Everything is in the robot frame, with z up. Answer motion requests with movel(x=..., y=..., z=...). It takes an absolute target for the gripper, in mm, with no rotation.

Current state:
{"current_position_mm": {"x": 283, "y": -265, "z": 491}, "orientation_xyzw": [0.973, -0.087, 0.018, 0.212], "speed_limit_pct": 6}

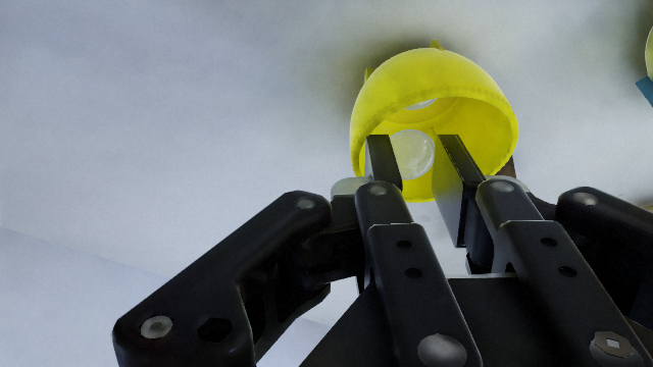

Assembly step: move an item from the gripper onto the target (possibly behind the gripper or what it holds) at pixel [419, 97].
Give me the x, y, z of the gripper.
{"x": 283, "y": -265, "z": 491}

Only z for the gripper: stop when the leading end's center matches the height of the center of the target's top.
movel(x=283, y=-265, z=467)
